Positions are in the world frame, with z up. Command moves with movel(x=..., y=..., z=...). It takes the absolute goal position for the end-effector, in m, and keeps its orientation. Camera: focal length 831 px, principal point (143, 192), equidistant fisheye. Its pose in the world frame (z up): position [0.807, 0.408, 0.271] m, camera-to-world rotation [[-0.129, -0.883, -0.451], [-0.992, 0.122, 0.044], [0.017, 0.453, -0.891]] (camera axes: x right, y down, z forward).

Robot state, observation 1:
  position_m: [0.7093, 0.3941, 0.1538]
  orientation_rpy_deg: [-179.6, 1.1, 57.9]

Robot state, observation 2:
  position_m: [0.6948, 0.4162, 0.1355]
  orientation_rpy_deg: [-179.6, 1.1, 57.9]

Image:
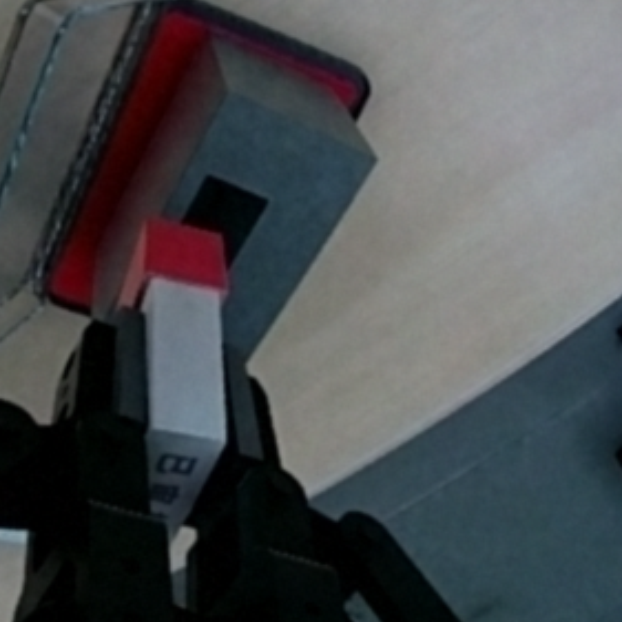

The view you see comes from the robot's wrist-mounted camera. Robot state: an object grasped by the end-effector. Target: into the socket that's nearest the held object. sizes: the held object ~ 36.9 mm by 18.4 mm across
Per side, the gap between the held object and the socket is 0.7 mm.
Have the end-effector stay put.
movel(x=0.6948, y=0.4162, z=0.1355)
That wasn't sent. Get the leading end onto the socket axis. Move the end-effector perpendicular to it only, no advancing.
movel(x=0.6855, y=0.4033, z=0.1355)
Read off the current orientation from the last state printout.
[-179.6, 1.1, 57.9]
